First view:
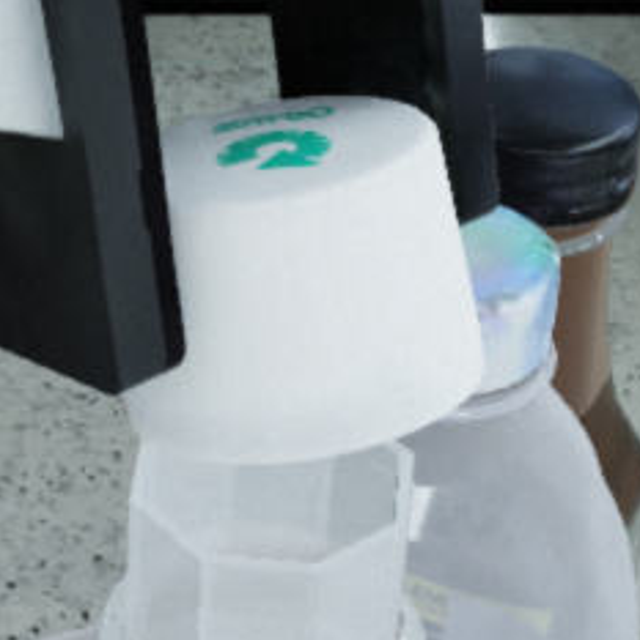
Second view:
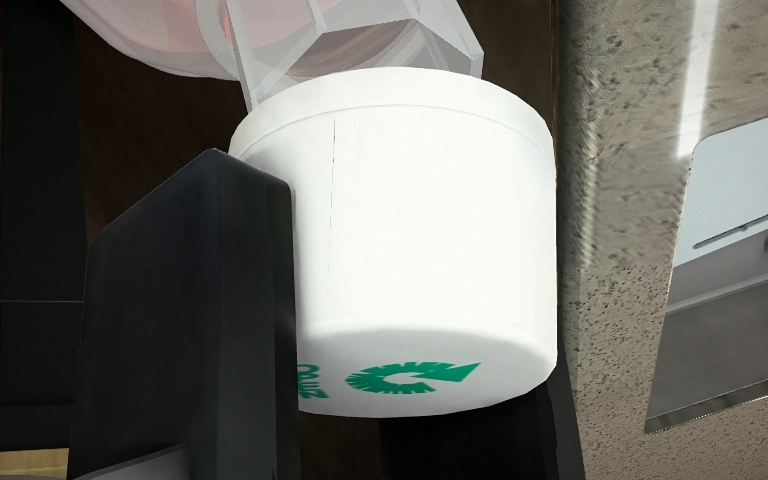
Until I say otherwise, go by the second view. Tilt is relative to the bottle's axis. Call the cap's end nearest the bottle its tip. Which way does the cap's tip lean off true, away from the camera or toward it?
Toward
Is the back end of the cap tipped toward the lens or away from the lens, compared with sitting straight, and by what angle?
Away from the lens, 10°
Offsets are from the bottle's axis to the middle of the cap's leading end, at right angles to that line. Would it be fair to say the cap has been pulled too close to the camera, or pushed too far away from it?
pulled
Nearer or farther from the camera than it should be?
nearer
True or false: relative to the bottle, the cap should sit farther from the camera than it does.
True
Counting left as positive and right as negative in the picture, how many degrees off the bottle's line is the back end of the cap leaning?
17°
